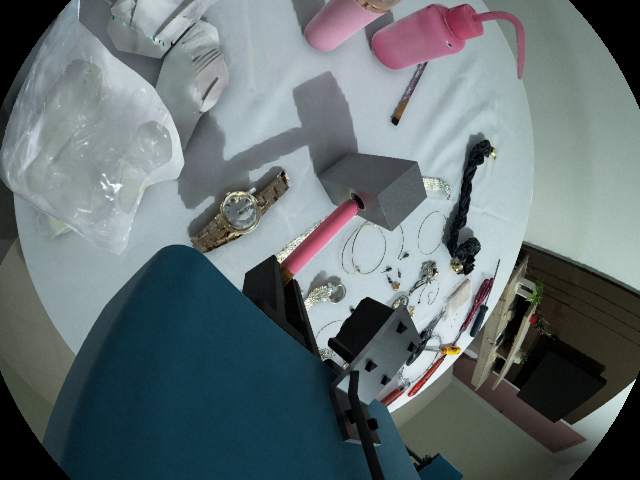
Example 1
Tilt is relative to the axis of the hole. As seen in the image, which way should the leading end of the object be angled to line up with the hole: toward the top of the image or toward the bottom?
bottom
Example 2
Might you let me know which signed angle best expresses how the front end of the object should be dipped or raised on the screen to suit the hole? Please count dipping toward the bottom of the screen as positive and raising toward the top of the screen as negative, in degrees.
+4.3°
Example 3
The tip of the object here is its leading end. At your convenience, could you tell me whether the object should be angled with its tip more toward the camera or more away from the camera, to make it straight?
Toward
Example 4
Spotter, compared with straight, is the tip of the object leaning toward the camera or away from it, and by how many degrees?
Away from the camera, 7.6°
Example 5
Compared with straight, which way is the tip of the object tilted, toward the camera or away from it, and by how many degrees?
Away from the camera, 7.6°
